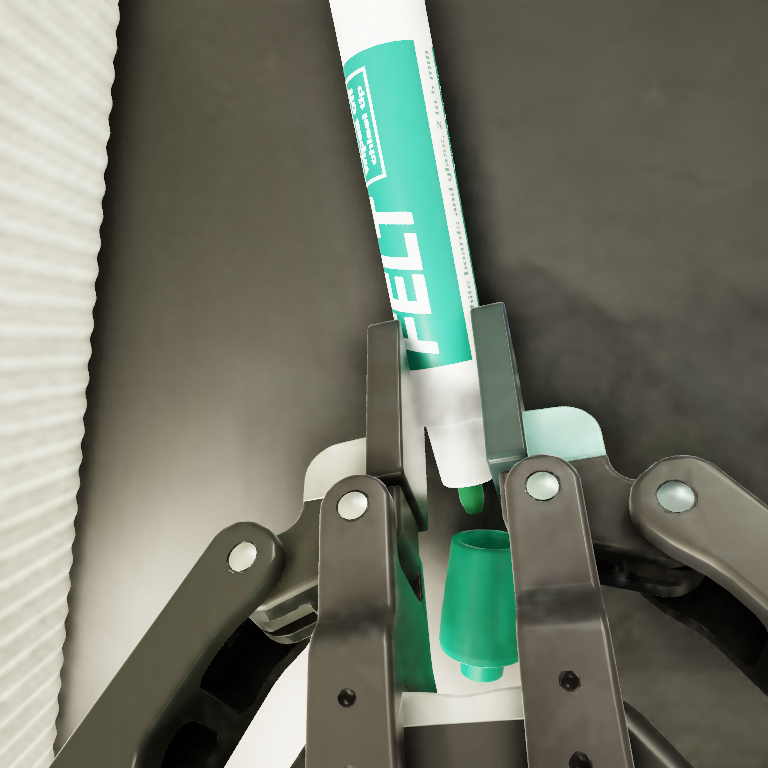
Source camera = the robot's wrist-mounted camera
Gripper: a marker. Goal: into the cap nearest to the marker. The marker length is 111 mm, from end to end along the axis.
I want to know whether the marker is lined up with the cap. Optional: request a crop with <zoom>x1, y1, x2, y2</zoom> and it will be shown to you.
<zoom>280, 300, 610, 630</zoom>
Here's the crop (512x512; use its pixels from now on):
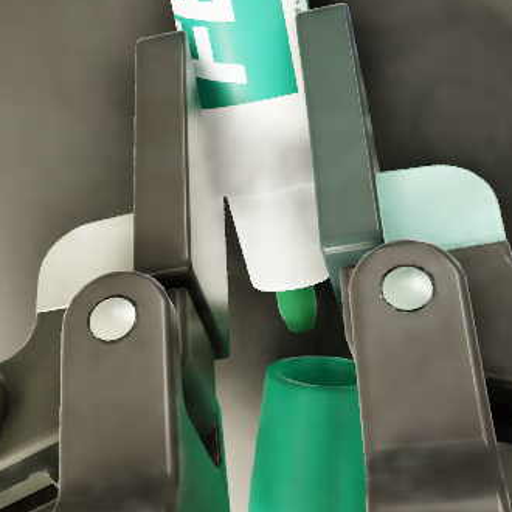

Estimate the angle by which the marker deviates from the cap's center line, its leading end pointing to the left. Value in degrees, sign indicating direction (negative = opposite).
-13

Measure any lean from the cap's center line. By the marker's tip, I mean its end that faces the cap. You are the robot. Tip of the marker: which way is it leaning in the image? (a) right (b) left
a

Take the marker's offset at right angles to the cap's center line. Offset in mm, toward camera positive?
-1 mm

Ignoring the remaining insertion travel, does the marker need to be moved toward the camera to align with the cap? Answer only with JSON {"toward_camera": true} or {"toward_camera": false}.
{"toward_camera": true}

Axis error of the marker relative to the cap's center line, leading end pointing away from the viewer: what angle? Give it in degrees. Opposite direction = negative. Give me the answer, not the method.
3

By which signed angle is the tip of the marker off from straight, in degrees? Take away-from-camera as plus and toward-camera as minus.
+3°
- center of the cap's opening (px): (326, 371)
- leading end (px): (302, 329)
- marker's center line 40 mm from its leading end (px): (247, 42)
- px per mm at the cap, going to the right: 7.5
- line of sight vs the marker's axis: 73°
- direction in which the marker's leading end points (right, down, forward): [0.20, 0.98, 0.09]
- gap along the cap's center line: 0.005 m
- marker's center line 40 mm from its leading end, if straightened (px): (318, 36)
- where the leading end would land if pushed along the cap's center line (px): (300, 366)
